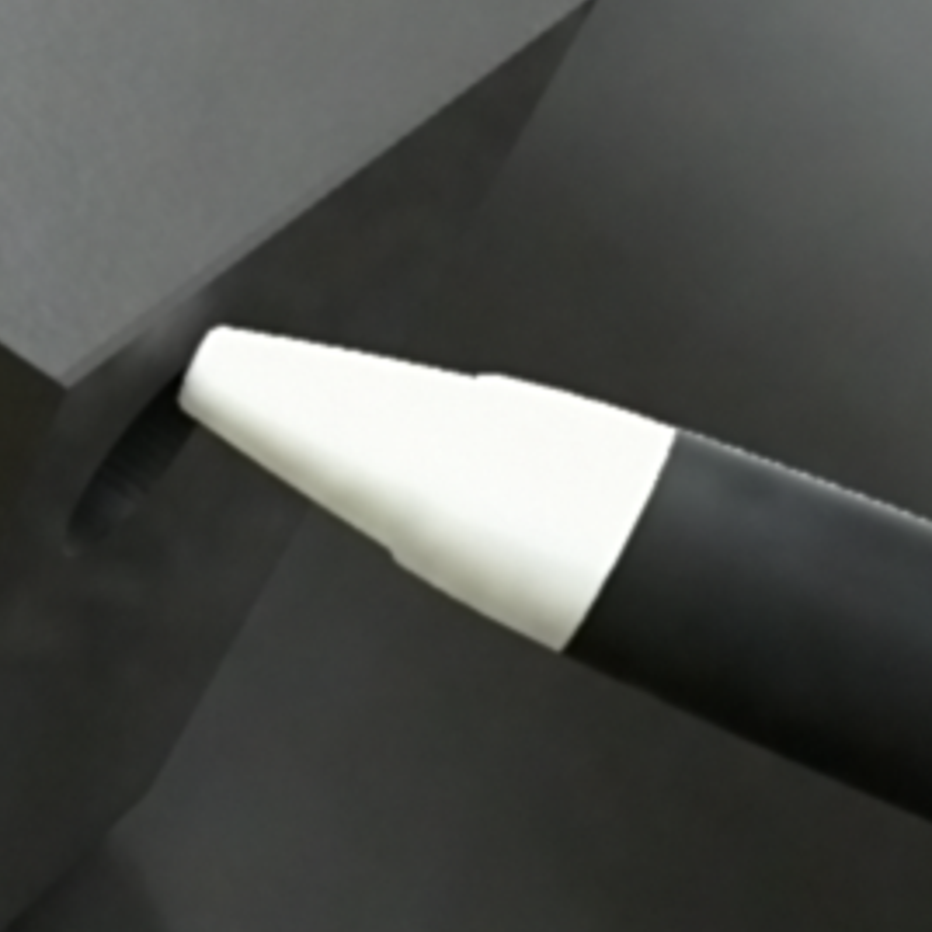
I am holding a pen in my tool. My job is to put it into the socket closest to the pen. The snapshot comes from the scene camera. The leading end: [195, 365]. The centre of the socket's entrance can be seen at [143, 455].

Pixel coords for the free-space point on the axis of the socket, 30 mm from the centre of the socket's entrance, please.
[726, 858]
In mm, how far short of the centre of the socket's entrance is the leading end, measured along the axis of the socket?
1.4 mm
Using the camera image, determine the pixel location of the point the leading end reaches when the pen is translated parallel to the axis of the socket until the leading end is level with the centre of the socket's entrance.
[170, 349]
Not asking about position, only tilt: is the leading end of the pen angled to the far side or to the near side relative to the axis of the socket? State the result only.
near side
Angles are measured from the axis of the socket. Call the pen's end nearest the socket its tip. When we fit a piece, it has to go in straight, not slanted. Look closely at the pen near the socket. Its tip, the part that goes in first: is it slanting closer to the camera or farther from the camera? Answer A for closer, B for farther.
A
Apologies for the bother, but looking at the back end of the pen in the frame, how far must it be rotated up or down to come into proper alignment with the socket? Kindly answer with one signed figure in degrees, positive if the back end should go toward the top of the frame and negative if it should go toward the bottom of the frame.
-11°
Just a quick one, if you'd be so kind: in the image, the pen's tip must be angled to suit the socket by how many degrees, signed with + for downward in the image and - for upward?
-11°
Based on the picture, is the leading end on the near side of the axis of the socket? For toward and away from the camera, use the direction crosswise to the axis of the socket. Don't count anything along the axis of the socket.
yes
